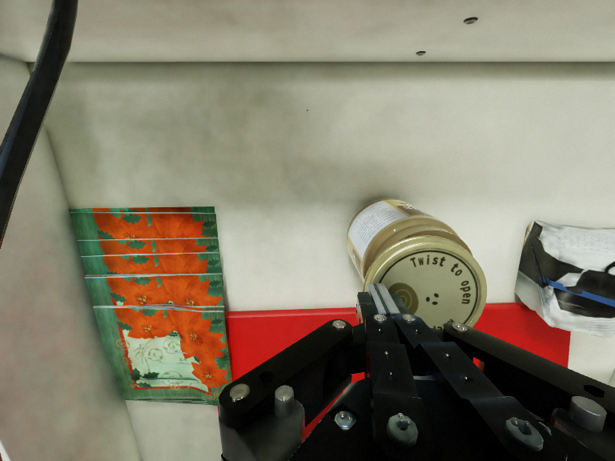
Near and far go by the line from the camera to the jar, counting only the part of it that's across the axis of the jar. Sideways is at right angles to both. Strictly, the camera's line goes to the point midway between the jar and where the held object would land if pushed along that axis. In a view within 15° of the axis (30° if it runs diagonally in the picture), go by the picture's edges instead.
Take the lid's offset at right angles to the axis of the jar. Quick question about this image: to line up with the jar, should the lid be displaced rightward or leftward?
It should be displaced rightward.

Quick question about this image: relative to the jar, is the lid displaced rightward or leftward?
It's displaced leftward.

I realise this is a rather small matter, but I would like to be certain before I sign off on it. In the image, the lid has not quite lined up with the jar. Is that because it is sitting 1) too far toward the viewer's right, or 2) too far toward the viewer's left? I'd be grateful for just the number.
2

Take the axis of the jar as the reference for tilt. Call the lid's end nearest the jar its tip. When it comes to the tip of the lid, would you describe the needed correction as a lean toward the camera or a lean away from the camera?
Toward

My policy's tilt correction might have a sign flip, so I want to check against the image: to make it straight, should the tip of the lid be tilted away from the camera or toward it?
The tip should be tilted toward the camera.

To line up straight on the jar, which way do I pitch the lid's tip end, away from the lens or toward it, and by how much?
Toward the lens, 6.6°
